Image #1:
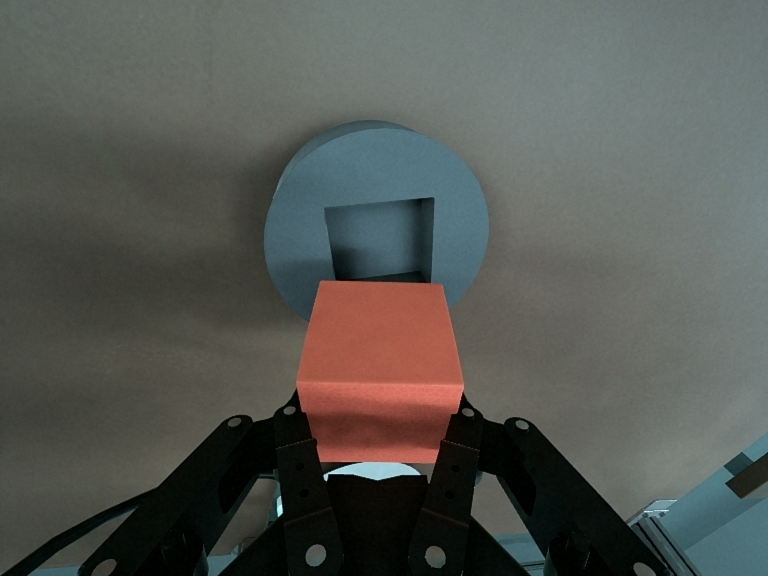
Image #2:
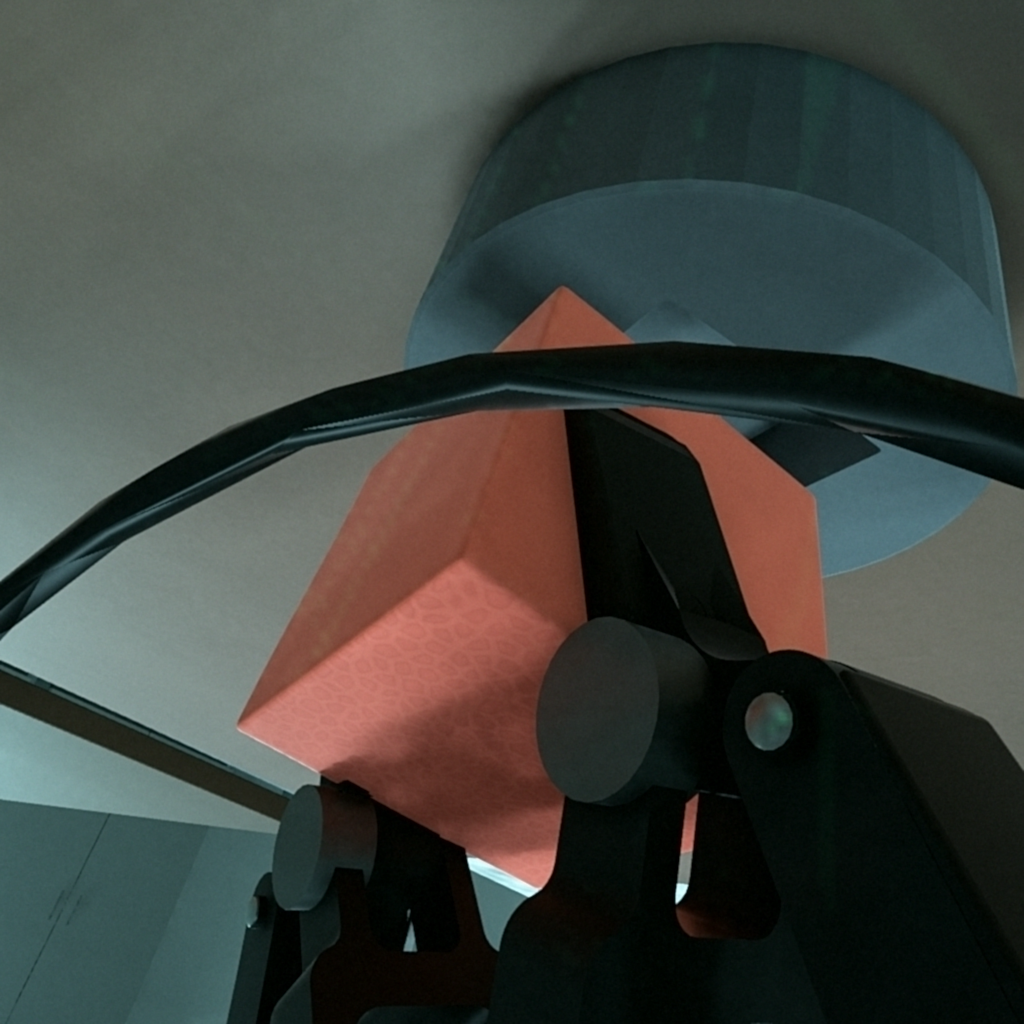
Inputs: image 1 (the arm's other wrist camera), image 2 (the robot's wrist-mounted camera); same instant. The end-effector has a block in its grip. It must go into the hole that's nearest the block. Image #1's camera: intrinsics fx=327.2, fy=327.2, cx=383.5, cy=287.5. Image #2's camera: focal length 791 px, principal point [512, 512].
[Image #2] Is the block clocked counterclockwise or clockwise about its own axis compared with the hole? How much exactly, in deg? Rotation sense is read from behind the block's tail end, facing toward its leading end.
clockwise, 3°
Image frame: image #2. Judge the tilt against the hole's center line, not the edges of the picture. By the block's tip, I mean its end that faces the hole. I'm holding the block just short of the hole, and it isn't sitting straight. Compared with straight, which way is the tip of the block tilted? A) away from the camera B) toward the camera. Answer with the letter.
A
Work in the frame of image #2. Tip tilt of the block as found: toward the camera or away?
As found, the tip is tilted 12° away from the camera.
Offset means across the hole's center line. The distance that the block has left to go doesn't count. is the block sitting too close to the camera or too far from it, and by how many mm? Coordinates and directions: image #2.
too close to the camera, 22 mm
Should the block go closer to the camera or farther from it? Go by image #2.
Farther
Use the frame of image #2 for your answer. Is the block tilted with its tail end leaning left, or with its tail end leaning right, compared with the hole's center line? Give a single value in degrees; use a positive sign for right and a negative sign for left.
1
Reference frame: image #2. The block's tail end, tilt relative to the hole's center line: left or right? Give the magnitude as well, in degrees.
right, 1°
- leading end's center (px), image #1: [380, 325]
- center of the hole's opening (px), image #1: [382, 252]
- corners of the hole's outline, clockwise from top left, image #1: [322, 207], [434, 196], [430, 289], [336, 302]
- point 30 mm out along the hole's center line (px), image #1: [392, 278]
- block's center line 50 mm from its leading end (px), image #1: [379, 406]
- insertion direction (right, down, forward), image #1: [-0.18, -0.52, 0.83]
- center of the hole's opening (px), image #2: [678, 441]
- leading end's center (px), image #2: [578, 482]
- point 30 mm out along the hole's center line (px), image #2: [661, 550]
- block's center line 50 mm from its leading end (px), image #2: [525, 708]
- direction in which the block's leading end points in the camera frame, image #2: [0.21, -0.69, 0.69]
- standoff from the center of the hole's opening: 32 mm
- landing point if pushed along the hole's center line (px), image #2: [607, 361]
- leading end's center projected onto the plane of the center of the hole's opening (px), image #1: [371, 293]
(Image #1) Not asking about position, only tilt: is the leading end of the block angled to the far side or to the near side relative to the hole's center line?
near side
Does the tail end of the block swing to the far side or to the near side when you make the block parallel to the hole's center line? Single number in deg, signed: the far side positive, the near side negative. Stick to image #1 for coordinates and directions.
-3
